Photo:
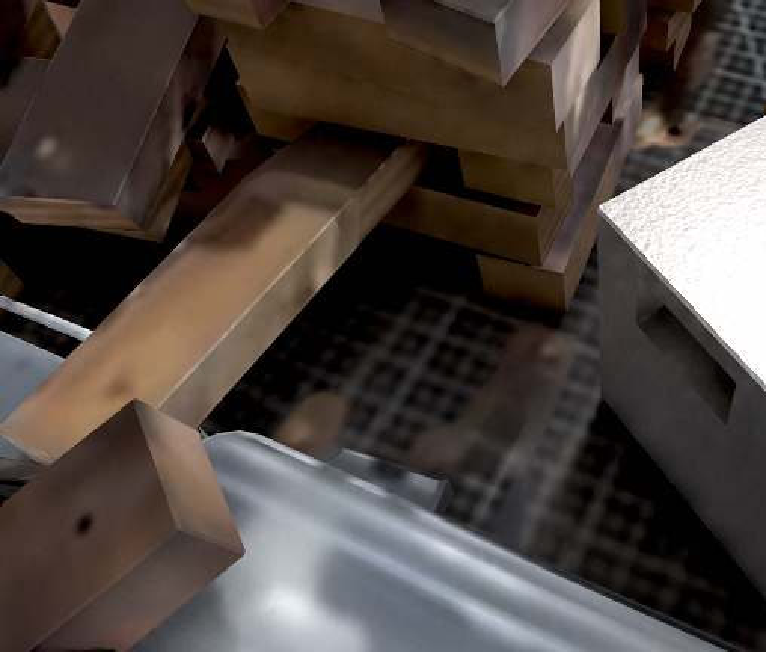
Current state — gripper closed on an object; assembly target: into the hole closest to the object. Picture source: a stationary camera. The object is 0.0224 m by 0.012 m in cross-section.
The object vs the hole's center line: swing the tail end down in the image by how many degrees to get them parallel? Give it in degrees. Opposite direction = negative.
-8
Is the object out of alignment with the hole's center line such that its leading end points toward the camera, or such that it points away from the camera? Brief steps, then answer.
If it were straight, the object would be seen about 98° from end-on
It's seen about 112° from end-on
Its tail end leans 112 - 98 = 14° away from the camera, so its leading end points toward the camera
Answer: toward
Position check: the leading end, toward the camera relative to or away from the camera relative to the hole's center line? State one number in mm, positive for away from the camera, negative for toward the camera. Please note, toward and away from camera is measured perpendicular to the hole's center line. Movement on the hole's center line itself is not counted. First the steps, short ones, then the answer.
Leading end at x=190, y=473, hole at x=682, y=350
Gap along the axis ≈ 68.7 mm
Pushed straight in, it lands at x=628, y=229
Its miss has a component of 15.7 px toward the camera
Scale that way ≈ 2.51 px/mm
Offset = 15.7 / 2.51 = 6.3 mm
Answer: -6.3
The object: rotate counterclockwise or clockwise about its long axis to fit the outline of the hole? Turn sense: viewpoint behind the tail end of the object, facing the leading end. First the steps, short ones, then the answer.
Across its leading end, its midline runs from x=167, y=413 to x=216, y=541
Matched to the hole, that would run from x=160, y=410 to x=223, y=543
So it's rolled about 7° counterclockwise
Answer: clockwise
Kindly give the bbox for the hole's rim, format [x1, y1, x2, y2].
[635, 275, 736, 426]
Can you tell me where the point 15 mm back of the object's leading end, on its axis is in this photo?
x=96, y=549
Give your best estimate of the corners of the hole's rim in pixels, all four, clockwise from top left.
x=637, y=275, x=736, y=383, x=726, y=426, x=635, y=323
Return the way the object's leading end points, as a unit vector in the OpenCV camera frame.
[0.78, -0.63, 0.04]
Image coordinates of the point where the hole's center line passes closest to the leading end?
x=275, y=604
